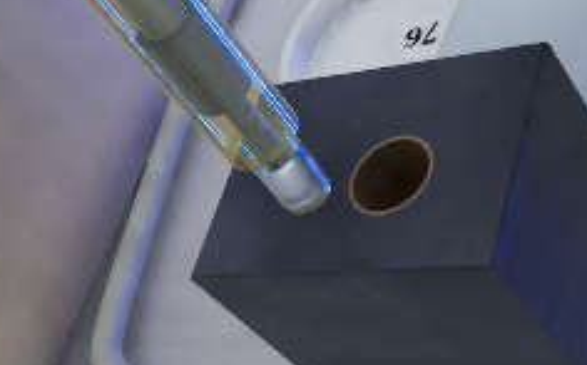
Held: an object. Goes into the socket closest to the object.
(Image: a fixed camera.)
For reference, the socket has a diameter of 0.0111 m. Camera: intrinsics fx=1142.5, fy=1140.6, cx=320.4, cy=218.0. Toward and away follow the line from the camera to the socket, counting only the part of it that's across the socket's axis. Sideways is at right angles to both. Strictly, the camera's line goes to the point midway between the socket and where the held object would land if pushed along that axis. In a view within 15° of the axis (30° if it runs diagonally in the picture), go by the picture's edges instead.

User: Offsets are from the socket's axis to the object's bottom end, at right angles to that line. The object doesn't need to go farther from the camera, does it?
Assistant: Yes, it does.
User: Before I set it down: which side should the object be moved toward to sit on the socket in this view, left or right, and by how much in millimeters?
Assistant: Right, 9.1 millimeters
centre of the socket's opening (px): (390, 174)
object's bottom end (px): (308, 194)
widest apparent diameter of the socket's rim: 88 px
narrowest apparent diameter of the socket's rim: 59 px
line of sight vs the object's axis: 49°
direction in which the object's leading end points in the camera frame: [0.48, 0.57, 0.67]
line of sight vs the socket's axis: 48°
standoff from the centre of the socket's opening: 8.5 mm
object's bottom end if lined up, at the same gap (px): (356, 136)
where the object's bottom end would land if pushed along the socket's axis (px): (344, 230)
